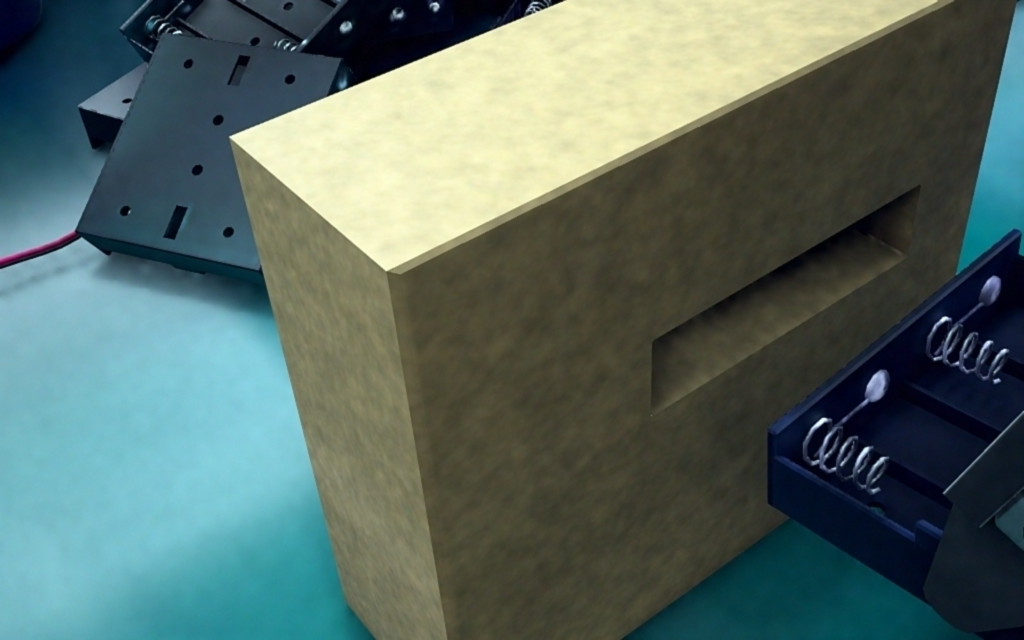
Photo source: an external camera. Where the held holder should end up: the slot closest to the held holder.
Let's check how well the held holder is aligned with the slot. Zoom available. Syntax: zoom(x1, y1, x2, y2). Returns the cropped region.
zoom(394, 0, 1024, 630)
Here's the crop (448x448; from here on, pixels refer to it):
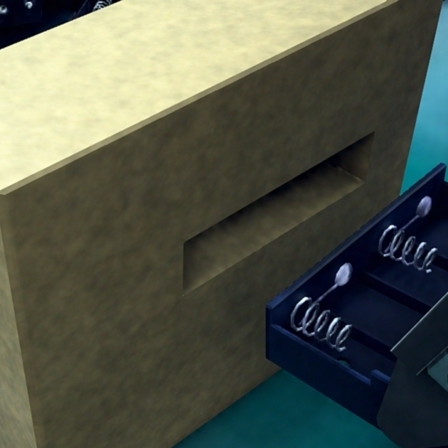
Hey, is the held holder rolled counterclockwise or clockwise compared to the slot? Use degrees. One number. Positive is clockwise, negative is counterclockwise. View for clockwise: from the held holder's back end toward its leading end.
-2
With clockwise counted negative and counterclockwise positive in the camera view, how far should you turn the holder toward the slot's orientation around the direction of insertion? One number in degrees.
-2°
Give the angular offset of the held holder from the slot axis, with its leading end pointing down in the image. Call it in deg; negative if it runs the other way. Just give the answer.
6
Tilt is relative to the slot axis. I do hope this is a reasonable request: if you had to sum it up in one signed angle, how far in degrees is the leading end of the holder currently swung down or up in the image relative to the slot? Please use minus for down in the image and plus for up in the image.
-6°
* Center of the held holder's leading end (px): (354, 253)
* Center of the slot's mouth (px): (282, 210)
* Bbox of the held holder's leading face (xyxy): [261, 160, 438, 357]
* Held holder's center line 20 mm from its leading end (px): (438, 294)
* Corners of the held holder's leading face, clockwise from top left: (261, 303), (438, 160), (430, 213), (262, 357)
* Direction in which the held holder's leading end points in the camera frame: [-0.65, -0.40, 0.65]
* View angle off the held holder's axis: 66°
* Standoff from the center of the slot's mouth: 21.1 mm
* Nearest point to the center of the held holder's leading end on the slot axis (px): (354, 255)
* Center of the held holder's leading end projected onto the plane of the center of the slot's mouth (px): (282, 208)
